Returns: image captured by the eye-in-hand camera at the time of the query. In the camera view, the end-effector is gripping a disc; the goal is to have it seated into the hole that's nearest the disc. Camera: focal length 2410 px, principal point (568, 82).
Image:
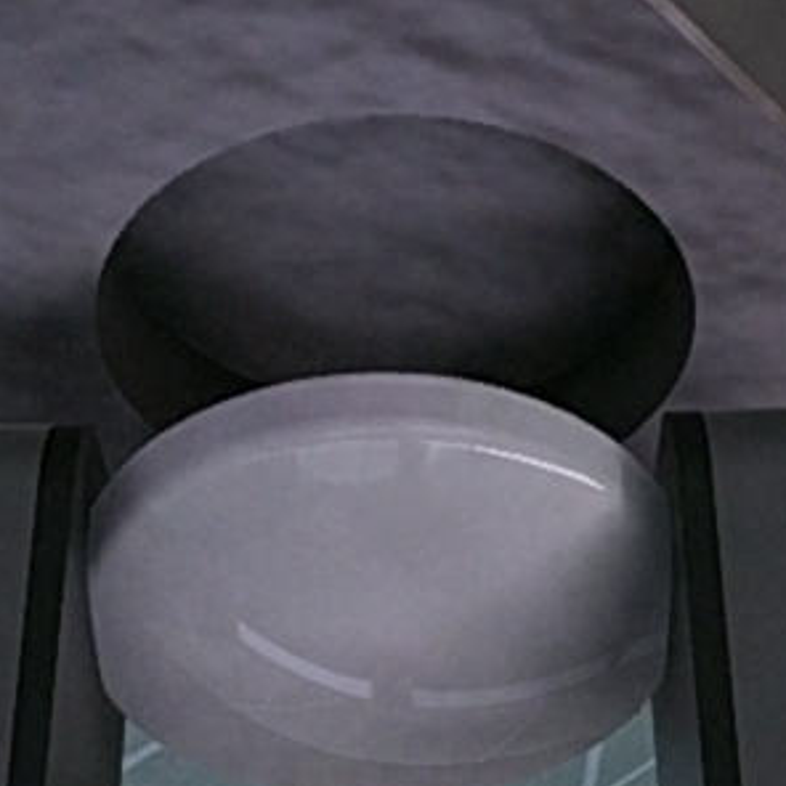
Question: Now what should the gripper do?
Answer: Swing the disc's back end 4° farther from the camera, pivoting on its leading end. Shift the disc 6 mm closer to the camera. Then push it straight in.
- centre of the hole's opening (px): (397, 329)
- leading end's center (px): (385, 500)
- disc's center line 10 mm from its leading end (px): (382, 663)
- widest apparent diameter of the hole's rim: 599 px
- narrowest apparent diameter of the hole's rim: 393 px
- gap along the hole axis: 6 mm
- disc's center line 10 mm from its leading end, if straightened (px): (382, 671)
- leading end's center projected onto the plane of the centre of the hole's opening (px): (387, 401)
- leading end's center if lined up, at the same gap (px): (396, 427)
